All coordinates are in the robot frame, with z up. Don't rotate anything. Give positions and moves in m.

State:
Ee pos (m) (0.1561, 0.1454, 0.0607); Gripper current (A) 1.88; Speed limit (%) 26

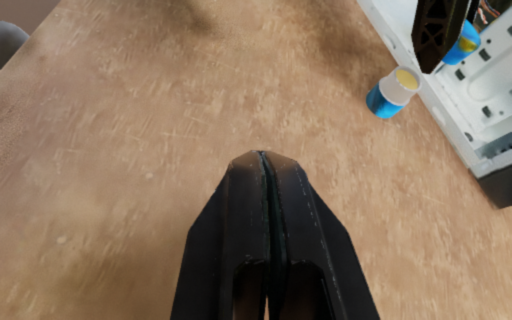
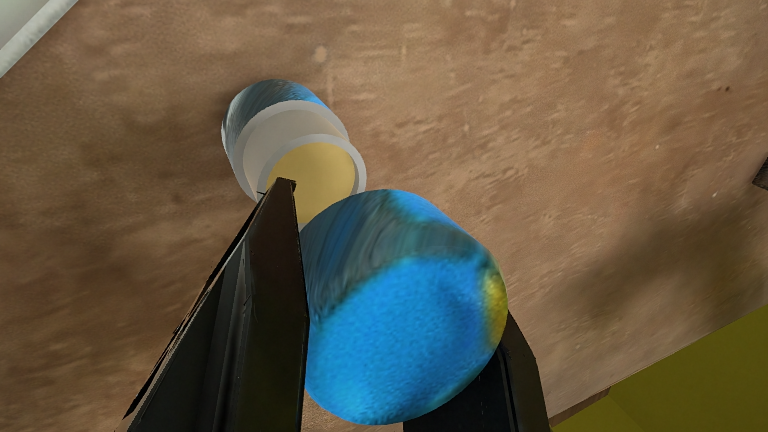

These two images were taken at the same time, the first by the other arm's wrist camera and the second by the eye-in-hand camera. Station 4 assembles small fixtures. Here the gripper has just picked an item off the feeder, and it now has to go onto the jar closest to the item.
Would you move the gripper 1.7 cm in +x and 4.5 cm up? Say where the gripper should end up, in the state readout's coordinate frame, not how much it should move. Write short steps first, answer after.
Now at (0.1561, 0.1454, 0.0607)
Move by (0.0170, 0.0000, 0.0450)
x: 0.1561 + 0.0170 = 0.1731
y: 0.1454 + 0.0000 = 0.1454
z: 0.0607 + 0.0450 = 0.1057
Final answer: (0.1731, 0.1454, 0.1057)

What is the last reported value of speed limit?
26%
